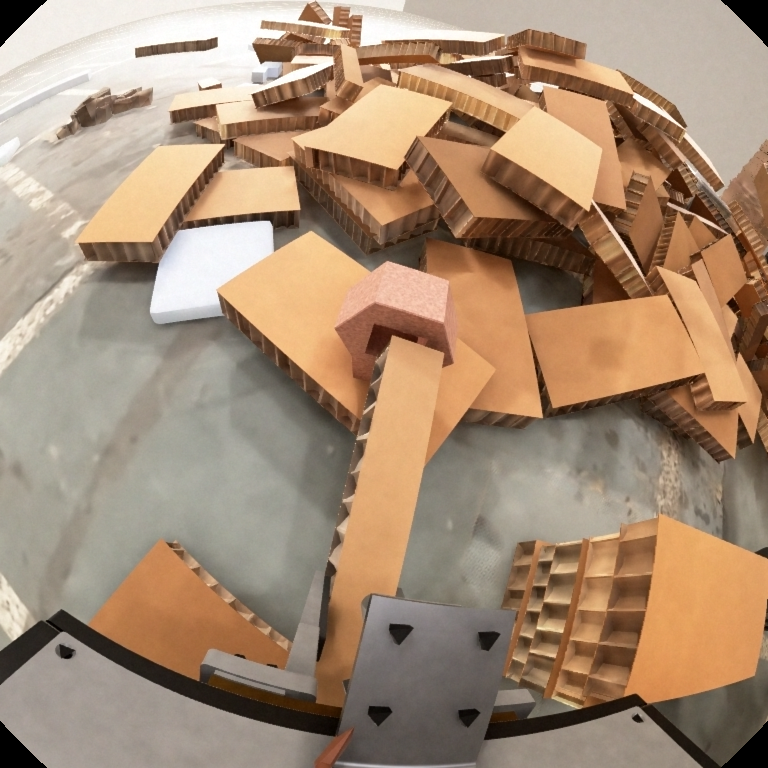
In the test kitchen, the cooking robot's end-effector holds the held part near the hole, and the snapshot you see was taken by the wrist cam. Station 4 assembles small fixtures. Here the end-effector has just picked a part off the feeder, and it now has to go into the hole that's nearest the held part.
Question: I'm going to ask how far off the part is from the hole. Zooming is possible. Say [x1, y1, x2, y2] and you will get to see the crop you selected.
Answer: [230, 220, 550, 540]
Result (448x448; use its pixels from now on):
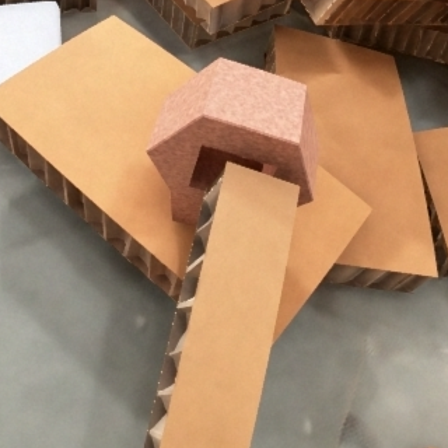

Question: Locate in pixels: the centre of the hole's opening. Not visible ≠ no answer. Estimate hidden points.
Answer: [230, 177]

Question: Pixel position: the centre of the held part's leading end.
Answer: [250, 187]

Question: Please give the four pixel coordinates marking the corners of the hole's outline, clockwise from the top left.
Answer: [201, 144], [277, 167], [255, 206], [188, 186]

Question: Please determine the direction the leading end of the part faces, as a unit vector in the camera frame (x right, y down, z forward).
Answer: [0.21, -0.92, 0.32]

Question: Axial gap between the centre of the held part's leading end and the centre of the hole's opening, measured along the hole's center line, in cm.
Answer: 0.41 cm

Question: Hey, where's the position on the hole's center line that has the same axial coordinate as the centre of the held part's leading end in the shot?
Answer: [228, 186]

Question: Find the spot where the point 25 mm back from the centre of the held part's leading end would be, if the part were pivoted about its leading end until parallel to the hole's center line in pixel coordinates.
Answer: [238, 250]

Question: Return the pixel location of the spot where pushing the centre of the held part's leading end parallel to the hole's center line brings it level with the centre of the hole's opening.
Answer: [252, 177]

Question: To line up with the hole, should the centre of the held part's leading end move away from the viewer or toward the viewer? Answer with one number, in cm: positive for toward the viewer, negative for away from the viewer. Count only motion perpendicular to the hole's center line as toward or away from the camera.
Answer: -0.23

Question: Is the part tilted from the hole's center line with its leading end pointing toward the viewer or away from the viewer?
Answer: Toward

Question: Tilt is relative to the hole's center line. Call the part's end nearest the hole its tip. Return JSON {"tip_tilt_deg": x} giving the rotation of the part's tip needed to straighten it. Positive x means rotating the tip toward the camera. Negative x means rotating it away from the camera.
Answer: {"tip_tilt_deg": -10}

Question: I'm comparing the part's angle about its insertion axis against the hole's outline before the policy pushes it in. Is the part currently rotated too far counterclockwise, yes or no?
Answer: No.

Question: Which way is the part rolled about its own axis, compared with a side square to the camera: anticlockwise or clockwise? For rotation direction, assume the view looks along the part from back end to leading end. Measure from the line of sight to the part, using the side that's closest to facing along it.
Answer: Clockwise
